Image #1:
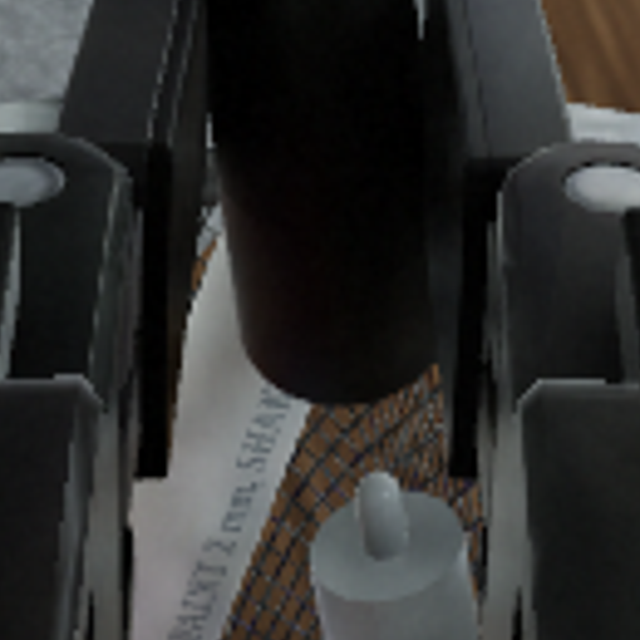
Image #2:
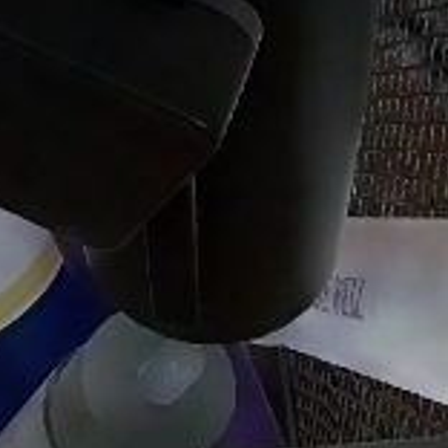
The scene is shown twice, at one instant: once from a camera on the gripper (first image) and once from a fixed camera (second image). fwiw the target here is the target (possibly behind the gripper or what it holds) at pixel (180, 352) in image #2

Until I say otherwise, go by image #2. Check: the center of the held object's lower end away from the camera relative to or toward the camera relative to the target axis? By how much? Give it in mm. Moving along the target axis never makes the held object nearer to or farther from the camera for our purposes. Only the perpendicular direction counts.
0.4 mm toward
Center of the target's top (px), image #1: (376, 485)
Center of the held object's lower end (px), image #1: (347, 311)
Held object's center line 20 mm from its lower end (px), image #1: (327, 150)
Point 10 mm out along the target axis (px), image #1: (364, 419)
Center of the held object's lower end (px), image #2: (212, 225)
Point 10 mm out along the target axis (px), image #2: (181, 297)
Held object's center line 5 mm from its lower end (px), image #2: (214, 190)
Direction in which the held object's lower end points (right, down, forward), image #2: [-0.05, 0.54, 0.84]
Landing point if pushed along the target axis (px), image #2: (204, 358)
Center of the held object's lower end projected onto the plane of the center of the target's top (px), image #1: (373, 464)

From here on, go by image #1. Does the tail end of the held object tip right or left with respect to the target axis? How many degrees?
1.4° right
